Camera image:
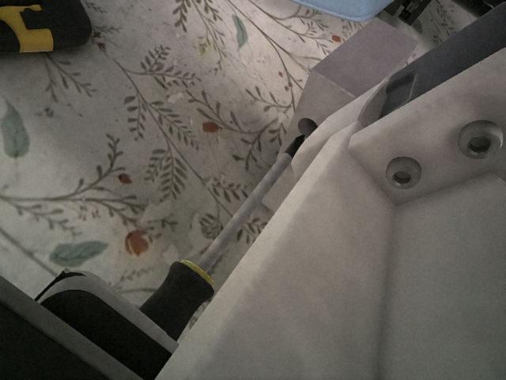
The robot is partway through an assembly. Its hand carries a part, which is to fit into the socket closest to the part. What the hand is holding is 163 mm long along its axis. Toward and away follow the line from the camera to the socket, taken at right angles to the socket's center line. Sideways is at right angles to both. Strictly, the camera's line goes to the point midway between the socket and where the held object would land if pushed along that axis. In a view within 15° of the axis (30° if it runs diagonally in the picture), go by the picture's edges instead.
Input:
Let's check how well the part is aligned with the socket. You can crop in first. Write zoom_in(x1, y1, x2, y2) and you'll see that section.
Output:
zoom_in(240, 90, 340, 190)
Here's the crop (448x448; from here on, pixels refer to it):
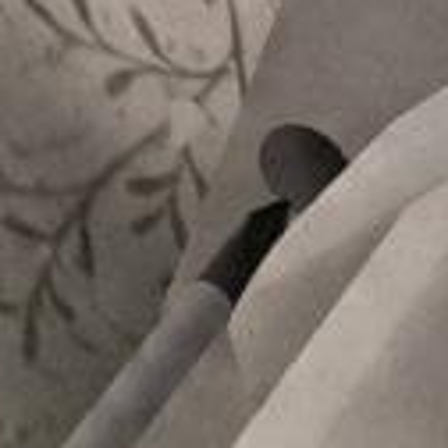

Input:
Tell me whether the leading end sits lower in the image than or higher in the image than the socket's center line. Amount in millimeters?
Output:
0.9 mm lower

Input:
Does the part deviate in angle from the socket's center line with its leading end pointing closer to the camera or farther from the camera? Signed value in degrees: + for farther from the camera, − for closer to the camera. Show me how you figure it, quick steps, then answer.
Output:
If it were straight, the part would be seen about 46° from end-on
It's seen about 54° from end-on
Its back end leans 54 - 46 = 8° farther from the camera, so its leading end points closer to the camera
Answer: -8

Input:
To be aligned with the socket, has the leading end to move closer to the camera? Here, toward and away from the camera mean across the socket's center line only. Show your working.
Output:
Leading end at (286, 202), socket at (305, 171)
Gap along the axis ≈ 0.9 mm
Pushed straight in, it lands at (290, 198)
Its miss has a component of 28.6 px farther from the camera
Scale that way ≈ 7.18 px/mm
Offset = 28.6 / 7.18 = 4.0 mm
Answer: yes

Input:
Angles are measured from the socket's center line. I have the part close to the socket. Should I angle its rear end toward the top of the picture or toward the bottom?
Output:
Top

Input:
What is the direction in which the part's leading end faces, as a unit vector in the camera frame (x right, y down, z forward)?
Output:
[0.56, -0.71, 0.42]

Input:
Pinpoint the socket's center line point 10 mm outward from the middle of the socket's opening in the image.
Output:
(251, 224)
